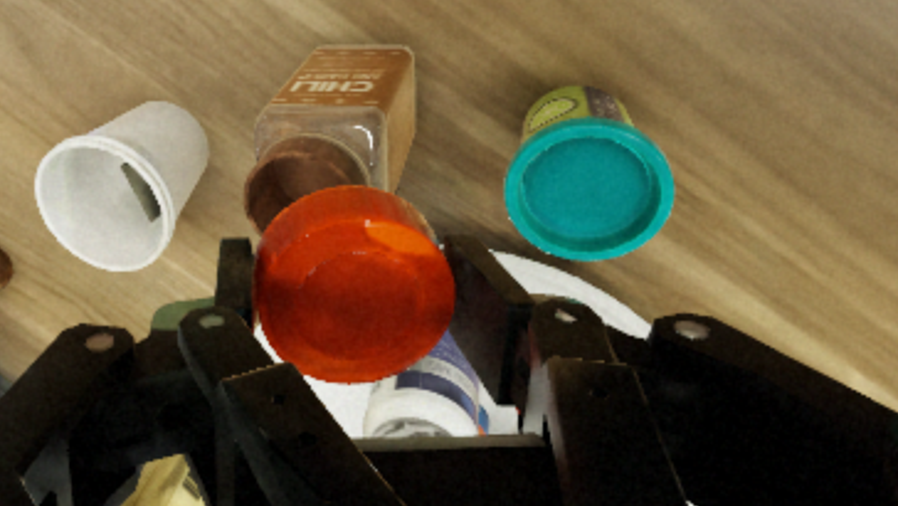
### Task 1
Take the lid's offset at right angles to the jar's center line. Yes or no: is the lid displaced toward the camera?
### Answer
Yes
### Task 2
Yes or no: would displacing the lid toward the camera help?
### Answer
No
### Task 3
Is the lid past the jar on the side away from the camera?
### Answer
No
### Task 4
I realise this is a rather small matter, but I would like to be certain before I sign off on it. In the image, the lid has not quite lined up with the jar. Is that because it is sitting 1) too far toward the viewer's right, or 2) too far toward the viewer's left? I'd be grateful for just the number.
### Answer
1
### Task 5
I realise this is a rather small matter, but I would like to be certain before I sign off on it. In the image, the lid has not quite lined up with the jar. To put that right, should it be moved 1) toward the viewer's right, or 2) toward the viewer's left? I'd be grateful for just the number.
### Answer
2
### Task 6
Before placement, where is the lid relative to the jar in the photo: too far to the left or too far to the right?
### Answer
It's too far to the right.
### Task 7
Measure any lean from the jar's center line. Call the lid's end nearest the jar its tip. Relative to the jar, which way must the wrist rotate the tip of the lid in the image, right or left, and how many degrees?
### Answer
Right, 19 degrees
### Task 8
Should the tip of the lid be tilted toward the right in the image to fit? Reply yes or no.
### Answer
yes
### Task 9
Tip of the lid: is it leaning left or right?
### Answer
Left.
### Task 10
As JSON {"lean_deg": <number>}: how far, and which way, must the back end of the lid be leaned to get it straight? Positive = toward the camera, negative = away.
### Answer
{"lean_deg": -11}
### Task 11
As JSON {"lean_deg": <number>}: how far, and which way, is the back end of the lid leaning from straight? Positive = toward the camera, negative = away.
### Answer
{"lean_deg": 11}
